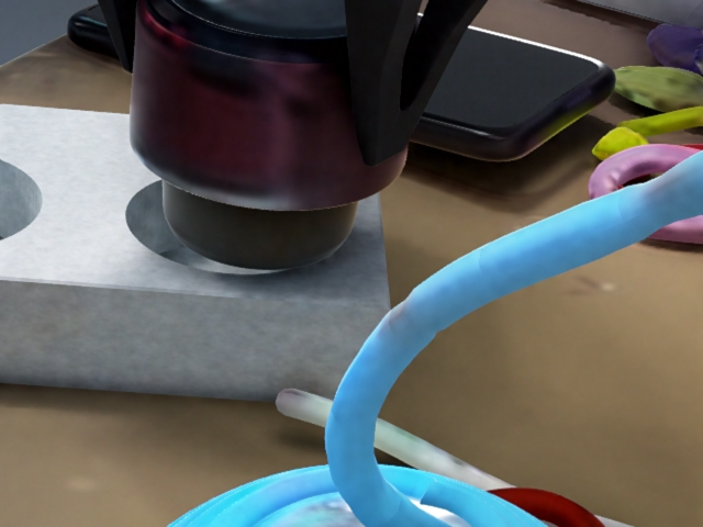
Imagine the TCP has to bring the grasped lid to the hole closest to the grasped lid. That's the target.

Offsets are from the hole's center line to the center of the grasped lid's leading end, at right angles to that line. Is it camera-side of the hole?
Yes.

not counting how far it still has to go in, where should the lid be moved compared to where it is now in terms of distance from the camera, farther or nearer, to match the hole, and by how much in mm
farther, 8 mm

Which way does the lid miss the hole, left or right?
right
